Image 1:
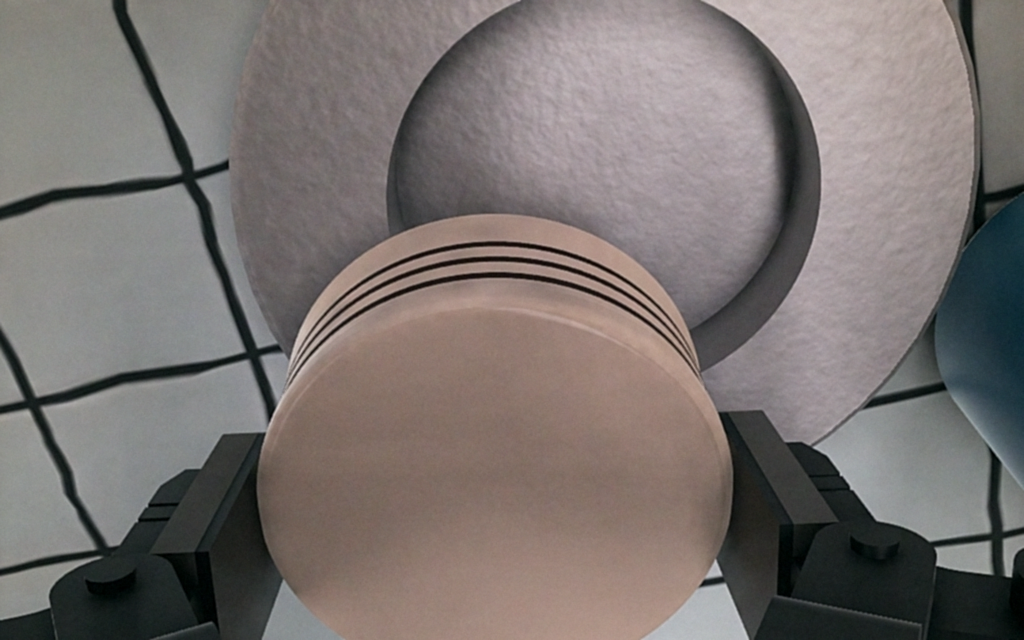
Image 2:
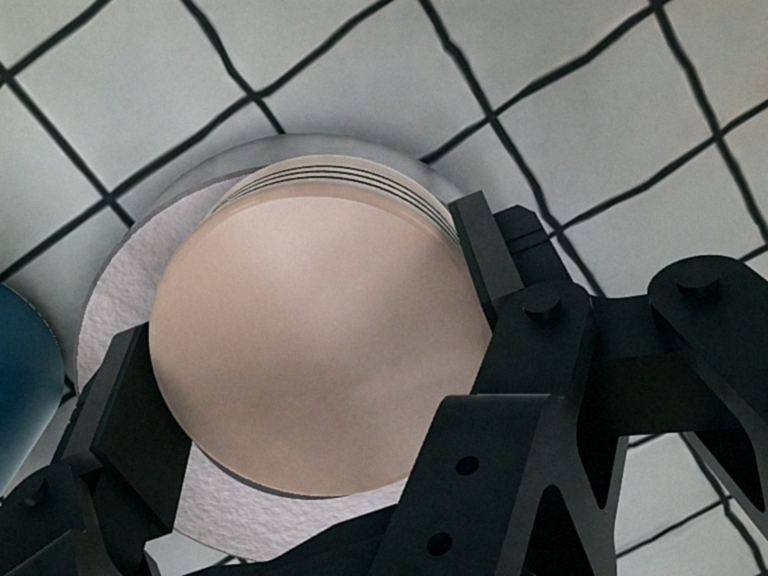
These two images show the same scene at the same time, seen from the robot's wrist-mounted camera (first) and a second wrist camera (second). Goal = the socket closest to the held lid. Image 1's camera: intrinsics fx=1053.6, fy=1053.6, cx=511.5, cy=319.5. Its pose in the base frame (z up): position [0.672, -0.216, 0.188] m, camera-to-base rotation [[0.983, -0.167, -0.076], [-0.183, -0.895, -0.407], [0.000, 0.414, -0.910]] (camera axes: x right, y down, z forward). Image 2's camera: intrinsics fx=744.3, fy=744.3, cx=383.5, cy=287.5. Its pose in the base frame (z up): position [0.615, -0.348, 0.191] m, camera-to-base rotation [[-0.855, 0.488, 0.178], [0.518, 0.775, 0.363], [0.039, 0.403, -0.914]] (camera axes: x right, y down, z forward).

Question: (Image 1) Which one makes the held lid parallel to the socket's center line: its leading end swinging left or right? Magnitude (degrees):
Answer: Right, 1°
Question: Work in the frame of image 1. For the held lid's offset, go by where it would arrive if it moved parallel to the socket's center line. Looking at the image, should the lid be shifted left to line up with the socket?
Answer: No
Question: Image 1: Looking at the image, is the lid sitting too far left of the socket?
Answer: Yes
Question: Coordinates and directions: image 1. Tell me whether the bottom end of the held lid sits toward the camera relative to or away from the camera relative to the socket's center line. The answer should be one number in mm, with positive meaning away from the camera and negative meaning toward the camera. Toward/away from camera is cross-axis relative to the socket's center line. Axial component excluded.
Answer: 25.5
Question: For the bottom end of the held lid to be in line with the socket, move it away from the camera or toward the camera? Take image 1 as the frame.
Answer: Toward
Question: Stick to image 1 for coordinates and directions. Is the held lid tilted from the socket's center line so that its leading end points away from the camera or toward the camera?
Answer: Toward
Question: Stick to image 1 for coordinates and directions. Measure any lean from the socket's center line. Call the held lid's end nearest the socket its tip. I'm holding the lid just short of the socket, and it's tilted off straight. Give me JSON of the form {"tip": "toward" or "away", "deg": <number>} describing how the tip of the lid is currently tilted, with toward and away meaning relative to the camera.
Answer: {"tip": "toward", "deg": 4}
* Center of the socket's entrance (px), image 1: (603, 207)
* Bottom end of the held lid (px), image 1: (494, 403)
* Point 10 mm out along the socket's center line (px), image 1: (608, 229)
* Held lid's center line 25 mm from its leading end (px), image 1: (496, 505)
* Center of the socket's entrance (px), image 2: (311, 391)
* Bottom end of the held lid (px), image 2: (331, 300)
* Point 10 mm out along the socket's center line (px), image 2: (309, 414)
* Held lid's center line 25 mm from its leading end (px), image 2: (321, 350)
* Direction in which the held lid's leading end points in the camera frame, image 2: [0.01, -0.36, 0.93]
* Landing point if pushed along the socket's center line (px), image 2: (332, 275)
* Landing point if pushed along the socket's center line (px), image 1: (495, 363)
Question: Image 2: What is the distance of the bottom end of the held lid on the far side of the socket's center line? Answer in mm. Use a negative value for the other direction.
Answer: -31.8
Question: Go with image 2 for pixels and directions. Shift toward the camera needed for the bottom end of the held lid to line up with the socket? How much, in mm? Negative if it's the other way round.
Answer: -31.8
